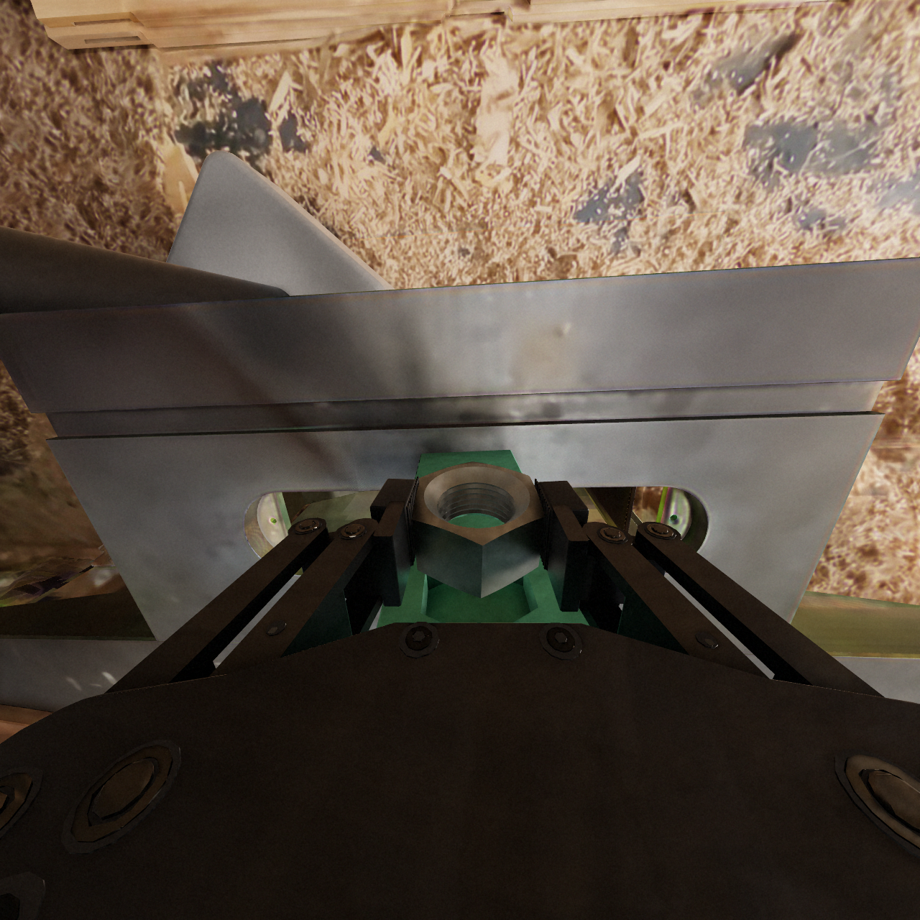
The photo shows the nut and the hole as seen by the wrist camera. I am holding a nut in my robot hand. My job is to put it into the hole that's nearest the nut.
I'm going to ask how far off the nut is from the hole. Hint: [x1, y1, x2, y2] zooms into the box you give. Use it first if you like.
[330, 440, 680, 790]
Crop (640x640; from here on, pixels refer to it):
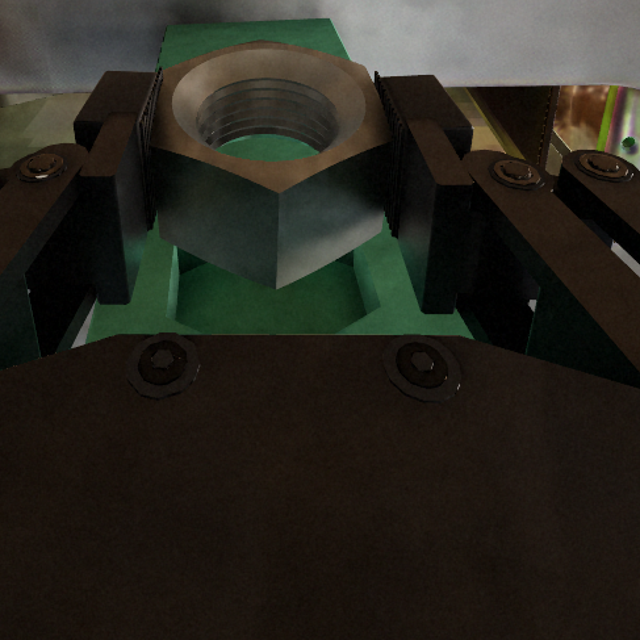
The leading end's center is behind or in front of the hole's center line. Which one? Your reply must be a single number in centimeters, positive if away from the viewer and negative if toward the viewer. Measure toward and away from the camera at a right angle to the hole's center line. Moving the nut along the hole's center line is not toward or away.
-0.88
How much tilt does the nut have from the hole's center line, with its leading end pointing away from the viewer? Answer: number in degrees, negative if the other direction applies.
+7
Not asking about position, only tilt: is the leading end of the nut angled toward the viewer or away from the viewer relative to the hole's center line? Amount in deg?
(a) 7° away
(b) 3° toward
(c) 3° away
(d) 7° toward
a
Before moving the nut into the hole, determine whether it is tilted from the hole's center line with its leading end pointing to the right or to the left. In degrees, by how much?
left, 2°
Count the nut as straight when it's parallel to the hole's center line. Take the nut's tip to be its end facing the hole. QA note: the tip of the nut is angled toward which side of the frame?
Left
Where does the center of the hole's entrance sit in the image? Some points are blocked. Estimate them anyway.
(269, 266)
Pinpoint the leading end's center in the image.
(266, 192)
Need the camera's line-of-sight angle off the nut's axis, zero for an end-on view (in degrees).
46°
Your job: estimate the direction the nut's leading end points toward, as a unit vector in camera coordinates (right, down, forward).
[0.01, 0.88, 0.48]
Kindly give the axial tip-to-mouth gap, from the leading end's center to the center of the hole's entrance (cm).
2.38 cm
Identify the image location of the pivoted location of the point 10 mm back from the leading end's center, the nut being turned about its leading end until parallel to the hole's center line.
(265, 140)
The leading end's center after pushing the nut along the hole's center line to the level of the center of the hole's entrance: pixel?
(269, 302)
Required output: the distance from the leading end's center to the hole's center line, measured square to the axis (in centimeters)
0.88 cm
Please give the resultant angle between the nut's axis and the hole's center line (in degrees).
7°
